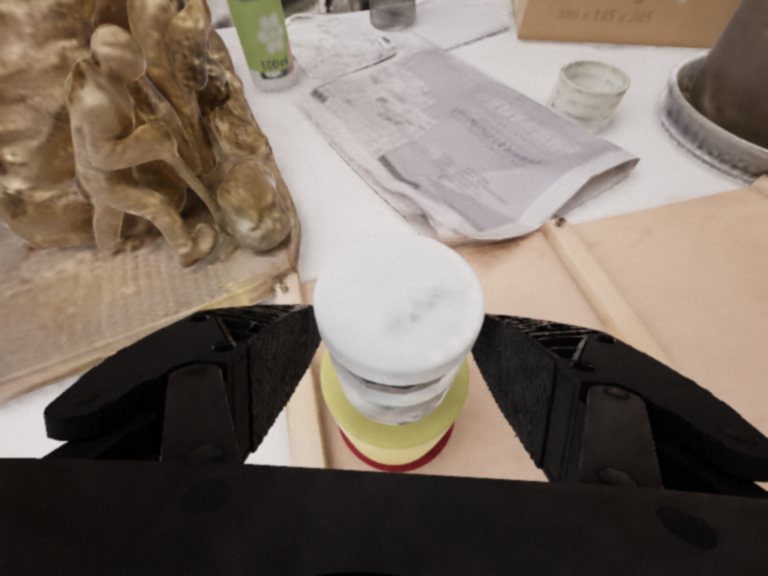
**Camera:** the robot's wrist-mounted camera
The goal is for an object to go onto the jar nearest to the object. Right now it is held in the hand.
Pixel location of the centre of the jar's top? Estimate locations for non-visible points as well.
(397, 321)
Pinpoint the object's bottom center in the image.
(397, 307)
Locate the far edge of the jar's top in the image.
(400, 266)
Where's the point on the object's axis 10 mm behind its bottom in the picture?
(399, 291)
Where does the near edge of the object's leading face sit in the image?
(393, 385)
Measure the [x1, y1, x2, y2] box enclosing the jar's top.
[329, 267, 464, 388]
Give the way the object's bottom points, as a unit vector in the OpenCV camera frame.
[-0.02, 0.61, 0.79]
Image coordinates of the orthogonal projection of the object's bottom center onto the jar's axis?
(398, 309)
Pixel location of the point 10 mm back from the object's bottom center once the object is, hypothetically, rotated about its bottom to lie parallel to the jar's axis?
(398, 293)
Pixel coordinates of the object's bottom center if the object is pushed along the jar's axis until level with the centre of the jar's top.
(397, 319)
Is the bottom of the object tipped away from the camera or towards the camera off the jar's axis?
Towards
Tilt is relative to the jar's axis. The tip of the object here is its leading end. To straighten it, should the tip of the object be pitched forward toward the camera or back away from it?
The tip should be pitched back away from the camera.
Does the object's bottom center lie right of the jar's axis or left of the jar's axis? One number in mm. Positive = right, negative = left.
0
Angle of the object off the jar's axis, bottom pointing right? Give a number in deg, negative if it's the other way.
-1
